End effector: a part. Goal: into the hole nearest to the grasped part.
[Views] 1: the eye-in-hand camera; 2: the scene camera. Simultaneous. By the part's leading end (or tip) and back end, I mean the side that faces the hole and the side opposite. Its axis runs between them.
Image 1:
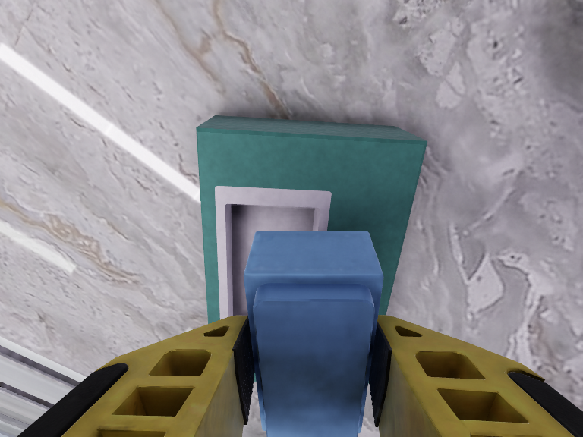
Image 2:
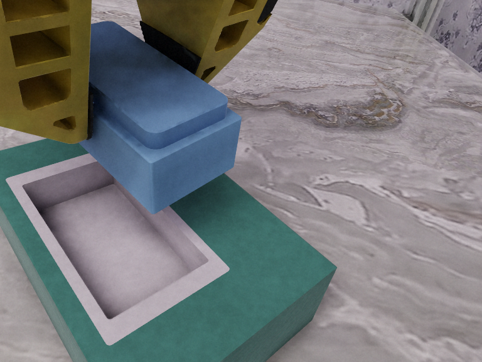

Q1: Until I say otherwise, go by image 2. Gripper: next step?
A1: Swing the part's back end 5° further from the camera, pivoting on its leading end. Roll it 5° clockwise, as seen from its back end. Move the part 9.5 mm to the left and 12.0 mm nearer to the camera. Then push it straight in.
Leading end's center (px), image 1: (310,315)
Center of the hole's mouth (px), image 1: (270,281)
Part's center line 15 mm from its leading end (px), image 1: (311,354)
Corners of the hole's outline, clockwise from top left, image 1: (225,203), (320,207), (305,342), (228,341)
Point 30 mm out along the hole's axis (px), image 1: (267,337)
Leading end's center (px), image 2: (133,134)
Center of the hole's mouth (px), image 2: (110,221)
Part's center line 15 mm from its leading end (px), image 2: (130,95)
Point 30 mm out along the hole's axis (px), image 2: (102,149)
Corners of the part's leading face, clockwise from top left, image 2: (38,104), (120,78), (234,166), (152,215)
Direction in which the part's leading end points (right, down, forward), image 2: [-0.14, 0.71, 0.69]
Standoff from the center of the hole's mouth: 26.9 mm
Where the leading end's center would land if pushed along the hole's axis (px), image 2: (136,195)
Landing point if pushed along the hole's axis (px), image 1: (304,268)
